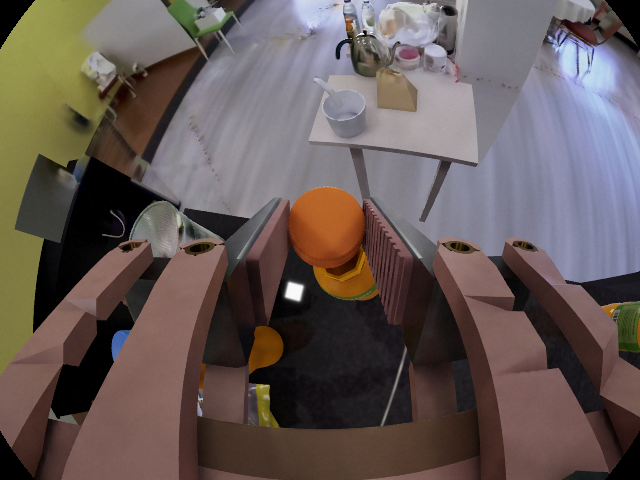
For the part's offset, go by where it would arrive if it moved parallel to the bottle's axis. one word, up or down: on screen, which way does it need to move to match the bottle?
down
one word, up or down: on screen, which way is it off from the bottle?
up
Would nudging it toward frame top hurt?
Yes
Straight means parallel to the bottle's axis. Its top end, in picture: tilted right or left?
right
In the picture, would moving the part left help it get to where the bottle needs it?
No
